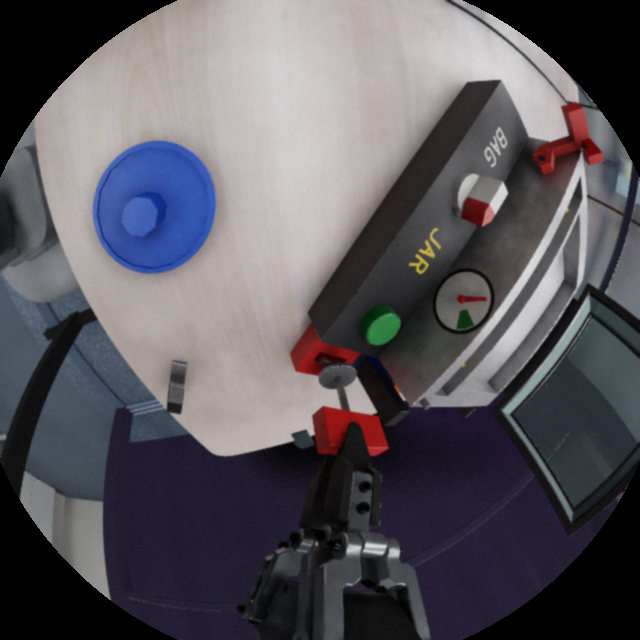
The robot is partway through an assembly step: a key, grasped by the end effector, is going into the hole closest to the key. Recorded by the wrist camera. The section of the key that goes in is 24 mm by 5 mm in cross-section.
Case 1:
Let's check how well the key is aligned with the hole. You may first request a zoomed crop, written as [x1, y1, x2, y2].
[290, 330, 400, 440]
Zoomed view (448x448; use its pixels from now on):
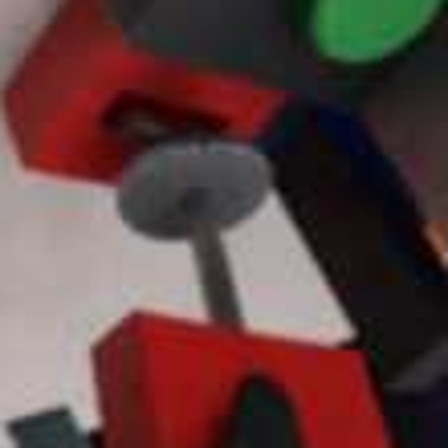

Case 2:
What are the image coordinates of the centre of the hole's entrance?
(168, 122)

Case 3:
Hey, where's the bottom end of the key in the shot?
(179, 129)

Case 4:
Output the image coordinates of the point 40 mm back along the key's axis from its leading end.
(227, 326)

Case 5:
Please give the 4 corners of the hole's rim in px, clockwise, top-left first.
(120, 91), (234, 121), (211, 149), (97, 123)

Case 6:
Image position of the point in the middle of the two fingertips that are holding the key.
(241, 389)

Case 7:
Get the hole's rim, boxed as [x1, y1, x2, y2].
[97, 91, 234, 149]

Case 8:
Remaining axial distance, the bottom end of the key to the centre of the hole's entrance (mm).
5 mm

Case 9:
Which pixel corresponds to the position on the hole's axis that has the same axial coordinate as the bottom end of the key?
(177, 140)

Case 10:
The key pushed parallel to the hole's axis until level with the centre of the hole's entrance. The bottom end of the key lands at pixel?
(169, 111)

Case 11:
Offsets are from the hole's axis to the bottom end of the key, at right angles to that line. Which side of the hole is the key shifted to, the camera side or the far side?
The camera side, 3 mm.

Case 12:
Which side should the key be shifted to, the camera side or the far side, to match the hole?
The far side, 3 mm.

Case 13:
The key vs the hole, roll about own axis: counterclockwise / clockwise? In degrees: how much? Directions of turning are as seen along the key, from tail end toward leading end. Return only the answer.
Counterclockwise, 1 degree

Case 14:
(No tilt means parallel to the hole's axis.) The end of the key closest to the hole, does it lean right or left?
It leans right.

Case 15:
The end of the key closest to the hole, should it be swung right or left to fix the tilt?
It should be swung left.

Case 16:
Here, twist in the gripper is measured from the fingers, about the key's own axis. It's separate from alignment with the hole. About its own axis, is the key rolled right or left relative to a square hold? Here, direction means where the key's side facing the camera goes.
Right
